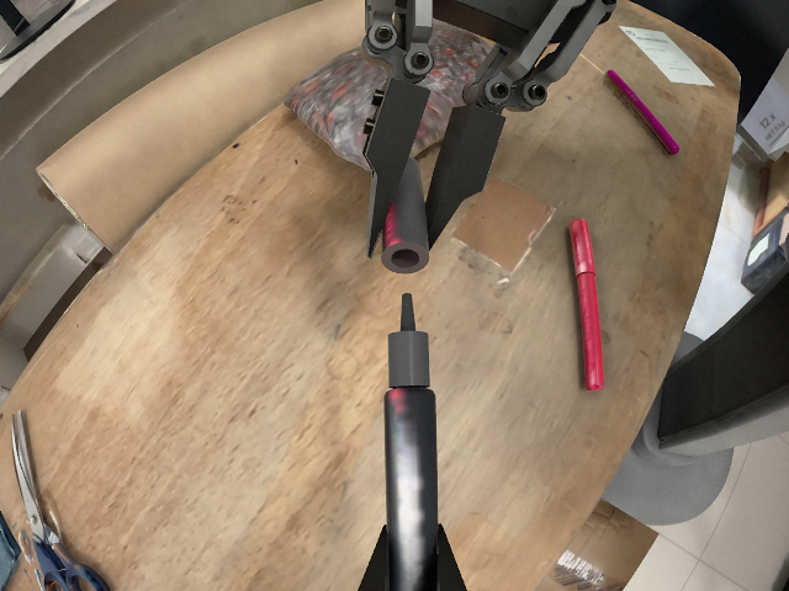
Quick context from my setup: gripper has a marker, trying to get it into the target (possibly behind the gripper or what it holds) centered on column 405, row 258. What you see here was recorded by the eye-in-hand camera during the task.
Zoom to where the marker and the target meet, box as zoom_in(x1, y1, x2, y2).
zoom_in(330, 190, 530, 390)
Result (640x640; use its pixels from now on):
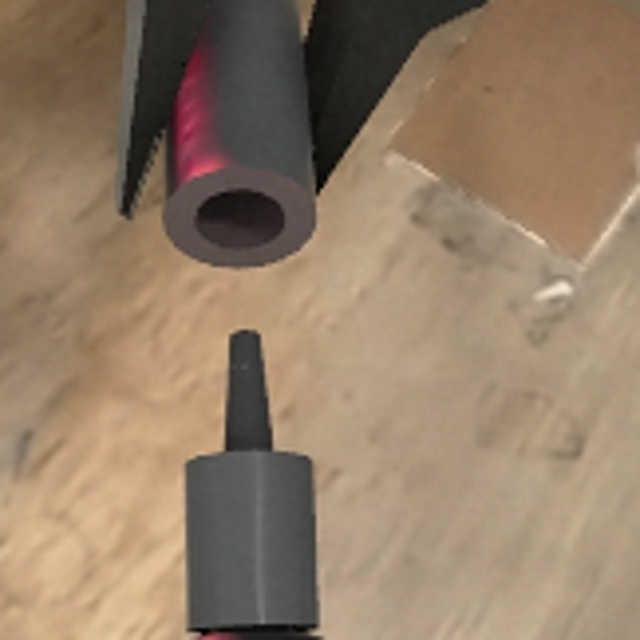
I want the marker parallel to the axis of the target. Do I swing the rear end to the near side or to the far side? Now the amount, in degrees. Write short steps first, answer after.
If it were straight, the marker would be seen about 53° from end-on
It's seen about 72° from end-on
Its rear end leans 72 - 53 = 19° to the far side, so its leading end points to the near side
=> Near side, 19 degrees
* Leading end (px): (244, 333)
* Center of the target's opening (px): (240, 220)
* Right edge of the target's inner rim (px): (286, 219)
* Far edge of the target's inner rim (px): (240, 249)
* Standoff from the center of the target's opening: 14.0 mm
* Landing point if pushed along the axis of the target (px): (241, 219)
